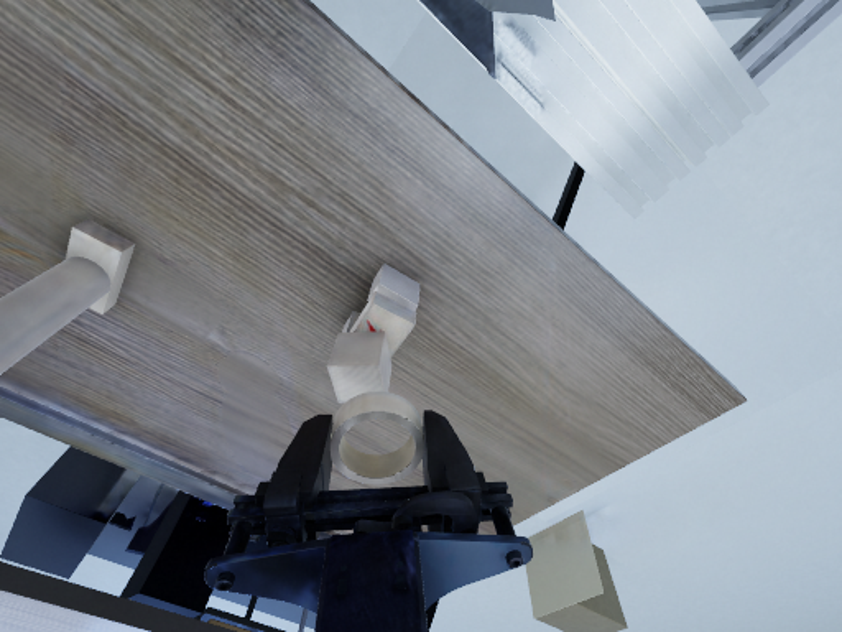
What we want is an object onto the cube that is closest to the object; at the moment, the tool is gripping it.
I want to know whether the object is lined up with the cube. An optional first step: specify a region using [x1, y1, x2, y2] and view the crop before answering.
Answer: [260, 320, 470, 530]
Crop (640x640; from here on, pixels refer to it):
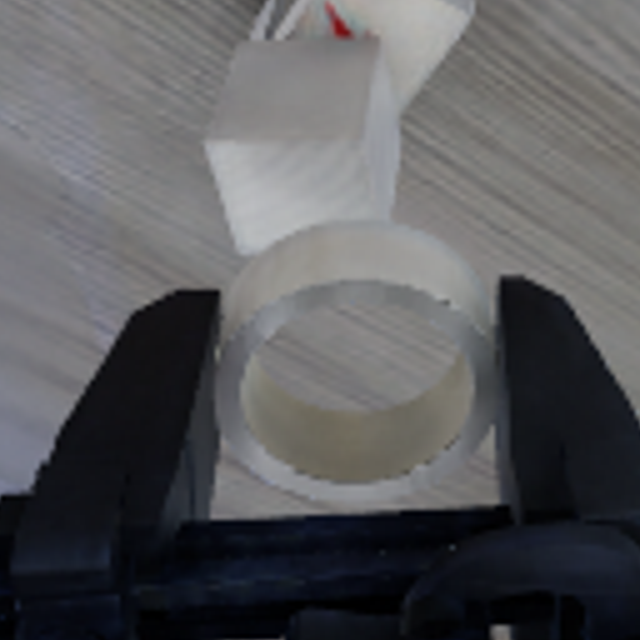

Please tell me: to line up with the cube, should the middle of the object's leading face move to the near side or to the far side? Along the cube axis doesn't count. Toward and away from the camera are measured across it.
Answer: far side

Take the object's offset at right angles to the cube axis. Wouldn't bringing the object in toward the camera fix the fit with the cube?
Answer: No

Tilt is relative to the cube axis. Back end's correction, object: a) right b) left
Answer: b

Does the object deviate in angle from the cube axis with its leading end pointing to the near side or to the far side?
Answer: far side

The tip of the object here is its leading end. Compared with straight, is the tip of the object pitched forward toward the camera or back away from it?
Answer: The tip is pitched back away from the camera.
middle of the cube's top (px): (297, 199)
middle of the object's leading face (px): (358, 329)
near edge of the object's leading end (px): (380, 216)
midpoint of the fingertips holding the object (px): (358, 342)
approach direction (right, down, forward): [0.04, -0.56, 0.83]
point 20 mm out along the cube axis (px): (277, 281)
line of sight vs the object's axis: 38°
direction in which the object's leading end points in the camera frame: [-0.09, -0.39, 0.91]
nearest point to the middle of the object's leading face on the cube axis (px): (256, 364)
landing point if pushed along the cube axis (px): (385, 165)
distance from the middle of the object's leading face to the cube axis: 0.019 m
